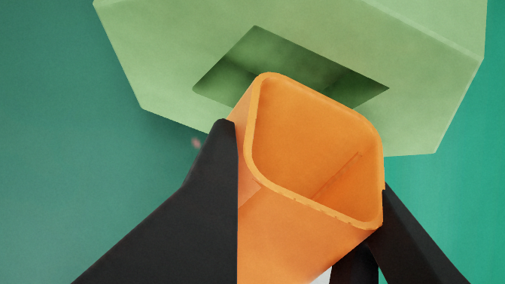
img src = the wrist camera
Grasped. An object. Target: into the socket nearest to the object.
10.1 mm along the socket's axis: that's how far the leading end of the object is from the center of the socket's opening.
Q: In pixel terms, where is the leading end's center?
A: (281, 140)
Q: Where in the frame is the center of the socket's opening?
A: (283, 89)
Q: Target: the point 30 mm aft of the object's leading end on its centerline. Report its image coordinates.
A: (271, 245)
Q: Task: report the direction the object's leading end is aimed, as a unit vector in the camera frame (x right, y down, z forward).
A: [0.07, -0.70, 0.71]
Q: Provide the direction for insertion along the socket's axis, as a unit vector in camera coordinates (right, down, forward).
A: [0.18, -0.90, 0.40]
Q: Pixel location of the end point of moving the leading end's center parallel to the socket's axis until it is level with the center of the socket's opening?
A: (288, 103)
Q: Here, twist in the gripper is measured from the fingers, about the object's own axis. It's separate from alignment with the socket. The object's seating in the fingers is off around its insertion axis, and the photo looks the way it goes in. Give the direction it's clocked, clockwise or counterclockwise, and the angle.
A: clockwise, 5°
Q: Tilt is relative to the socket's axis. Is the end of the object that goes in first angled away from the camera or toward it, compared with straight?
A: away
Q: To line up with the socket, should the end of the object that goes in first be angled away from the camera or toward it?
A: toward
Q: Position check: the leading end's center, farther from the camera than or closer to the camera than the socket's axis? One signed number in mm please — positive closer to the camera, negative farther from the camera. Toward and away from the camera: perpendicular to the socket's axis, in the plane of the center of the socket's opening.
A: -6.3
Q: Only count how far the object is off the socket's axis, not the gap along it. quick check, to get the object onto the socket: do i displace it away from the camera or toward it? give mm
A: toward the camera, 6.3 mm
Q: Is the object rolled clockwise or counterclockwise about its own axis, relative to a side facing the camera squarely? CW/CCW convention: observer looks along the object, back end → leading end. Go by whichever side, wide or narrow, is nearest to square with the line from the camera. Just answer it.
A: clockwise
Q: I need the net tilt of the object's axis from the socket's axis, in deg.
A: 22°
